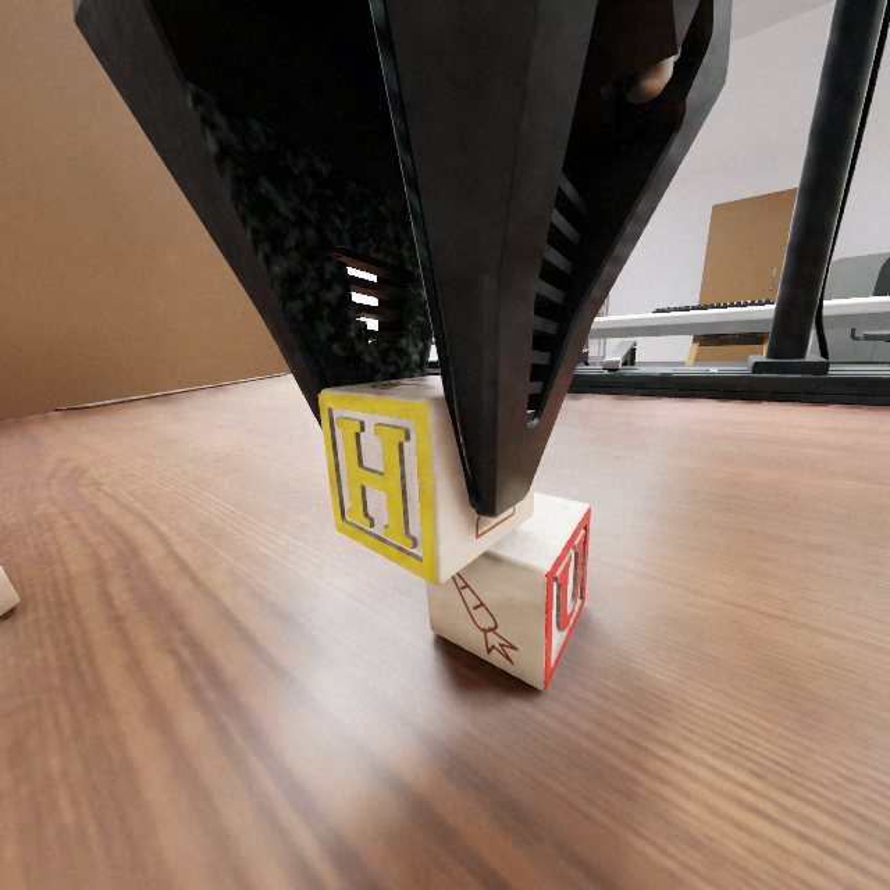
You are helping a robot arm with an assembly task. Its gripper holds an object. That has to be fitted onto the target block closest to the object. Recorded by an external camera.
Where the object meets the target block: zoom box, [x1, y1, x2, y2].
[60, 220, 610, 770]
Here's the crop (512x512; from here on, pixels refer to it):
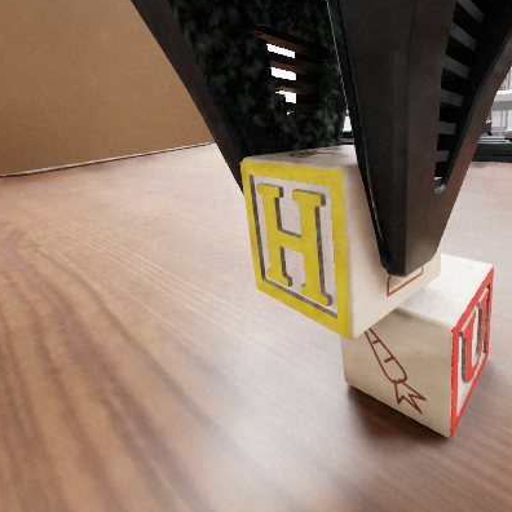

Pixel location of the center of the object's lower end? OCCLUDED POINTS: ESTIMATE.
(350, 283)

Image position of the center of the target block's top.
(416, 274)

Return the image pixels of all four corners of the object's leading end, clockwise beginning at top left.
(255, 290), (348, 248), (441, 277), (353, 345)

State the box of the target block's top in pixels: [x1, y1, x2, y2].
[332, 241, 495, 330]

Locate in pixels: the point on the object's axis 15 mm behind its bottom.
(347, 220)

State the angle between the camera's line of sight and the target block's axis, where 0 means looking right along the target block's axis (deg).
59.8

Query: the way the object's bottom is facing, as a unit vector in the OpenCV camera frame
[0.04, 0.96, 0.26]

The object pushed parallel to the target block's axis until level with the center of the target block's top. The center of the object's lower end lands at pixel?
(351, 296)

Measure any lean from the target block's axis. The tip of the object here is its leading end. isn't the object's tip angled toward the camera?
yes

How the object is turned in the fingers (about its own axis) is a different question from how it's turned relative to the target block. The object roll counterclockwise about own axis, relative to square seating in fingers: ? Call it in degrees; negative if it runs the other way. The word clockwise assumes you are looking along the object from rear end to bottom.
-5.2

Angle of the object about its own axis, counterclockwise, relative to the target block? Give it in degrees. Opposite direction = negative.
-5.7

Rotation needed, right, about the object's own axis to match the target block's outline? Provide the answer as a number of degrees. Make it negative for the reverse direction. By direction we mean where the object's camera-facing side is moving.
5.7

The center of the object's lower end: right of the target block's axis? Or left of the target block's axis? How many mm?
15.9 mm left

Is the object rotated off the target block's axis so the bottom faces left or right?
Left

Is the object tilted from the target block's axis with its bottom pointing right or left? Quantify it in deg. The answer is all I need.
2.1 degrees left

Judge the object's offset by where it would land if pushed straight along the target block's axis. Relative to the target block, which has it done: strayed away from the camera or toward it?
toward
